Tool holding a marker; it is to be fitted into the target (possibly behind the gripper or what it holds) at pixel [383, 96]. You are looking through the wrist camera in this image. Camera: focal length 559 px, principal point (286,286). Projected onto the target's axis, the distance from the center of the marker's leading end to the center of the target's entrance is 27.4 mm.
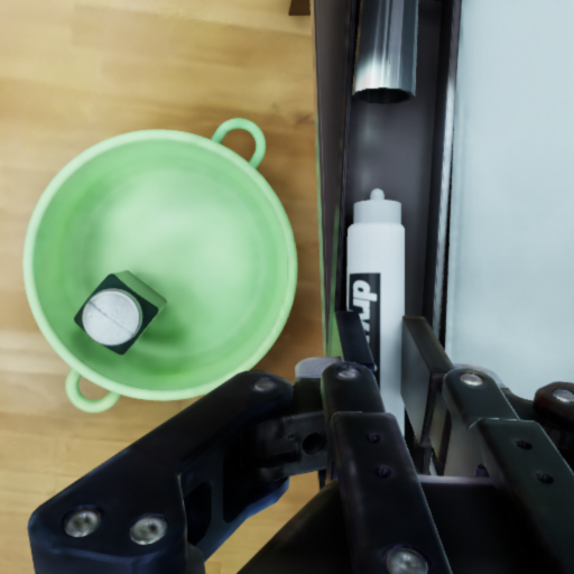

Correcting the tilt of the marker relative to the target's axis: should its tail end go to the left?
Yes

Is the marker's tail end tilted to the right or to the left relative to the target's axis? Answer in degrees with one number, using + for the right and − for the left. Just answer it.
3.1

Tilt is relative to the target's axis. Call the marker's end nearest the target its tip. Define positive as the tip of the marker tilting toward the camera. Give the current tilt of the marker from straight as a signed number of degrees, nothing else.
-6.9

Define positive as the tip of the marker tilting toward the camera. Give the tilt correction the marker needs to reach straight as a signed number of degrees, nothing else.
6.9

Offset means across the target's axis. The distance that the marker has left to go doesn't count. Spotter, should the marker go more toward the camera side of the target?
Yes

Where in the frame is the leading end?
(377,188)

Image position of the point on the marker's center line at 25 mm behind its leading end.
(376,268)

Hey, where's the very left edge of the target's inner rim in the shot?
(356,95)

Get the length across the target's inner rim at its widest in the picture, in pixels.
53

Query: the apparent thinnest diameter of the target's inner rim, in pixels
14

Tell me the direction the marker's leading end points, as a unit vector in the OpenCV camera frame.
[0.02, -1.00, 0.05]

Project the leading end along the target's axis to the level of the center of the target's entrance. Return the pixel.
(383,98)
